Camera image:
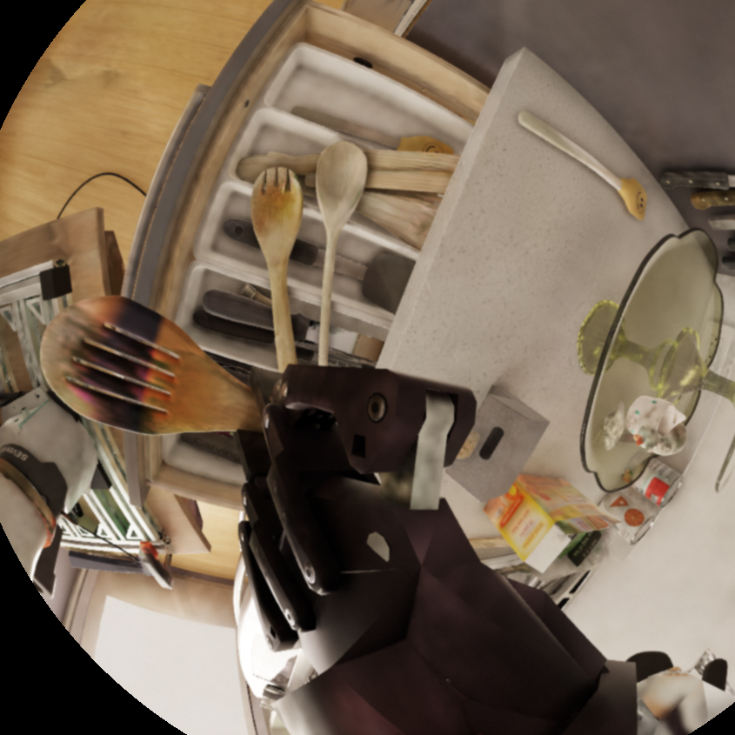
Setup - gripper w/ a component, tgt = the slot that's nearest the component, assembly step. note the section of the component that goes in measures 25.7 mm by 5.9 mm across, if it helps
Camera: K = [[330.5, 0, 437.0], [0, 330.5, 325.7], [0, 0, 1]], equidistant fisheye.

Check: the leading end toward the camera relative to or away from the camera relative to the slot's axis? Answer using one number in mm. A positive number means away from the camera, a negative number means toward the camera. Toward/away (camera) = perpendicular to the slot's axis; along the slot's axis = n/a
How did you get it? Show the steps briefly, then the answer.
Leading end at [474, 445], slot at [491, 443]
Gap along the axis ≈ 14.7 mm
Pushed straight in, it lands at [483, 445]
Its miss has a component of 8.1 px away from the camera
Scale that way ≈ 1.04 px/mm
Offset = 8.1 / 1.04 = 7.8 mm
So: 7.8

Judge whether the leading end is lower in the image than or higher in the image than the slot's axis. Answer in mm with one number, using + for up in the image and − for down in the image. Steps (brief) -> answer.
Leading end at [474, 445], slot at [491, 443]
Gap along the axis ≈ 14.7 mm
Pushed straight in, it lands at [483, 445]
Its miss has a component of 1.3 px down in the image
Scale that way ≈ 1.17 px/mm
Offset = 1.3 / 1.17 = 1.1 mm
So: -1.1

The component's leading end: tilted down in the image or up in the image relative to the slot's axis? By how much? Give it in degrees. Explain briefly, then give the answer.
Leading end at [474, 445]
50 mm back along its center line: [431, 441]
If it were straight, that would be at [437, 446]
The difference has a component of 4.9 px up in the image
At about 1.41 px/mm, that's 4.9 / 1.41 = 3.5 mm
Its tail end leans asin(3.5 / 50) = 4° that way, so its leading end points down in the image
So: down, 4°

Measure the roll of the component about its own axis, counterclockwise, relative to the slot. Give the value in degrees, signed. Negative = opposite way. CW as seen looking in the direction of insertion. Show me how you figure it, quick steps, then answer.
Across its leading end, its midline runs from [468, 455] to [480, 435]
Matched to the slot, that would run from [468, 455] to [480, 435]
So it's rolled about 0°
So: 0

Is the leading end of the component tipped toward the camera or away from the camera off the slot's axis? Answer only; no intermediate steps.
toward

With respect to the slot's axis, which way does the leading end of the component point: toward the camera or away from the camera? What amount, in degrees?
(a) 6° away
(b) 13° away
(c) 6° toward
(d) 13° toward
c
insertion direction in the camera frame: [0.60, 0.28, 0.75]
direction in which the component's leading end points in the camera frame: [0.68, 0.32, 0.66]
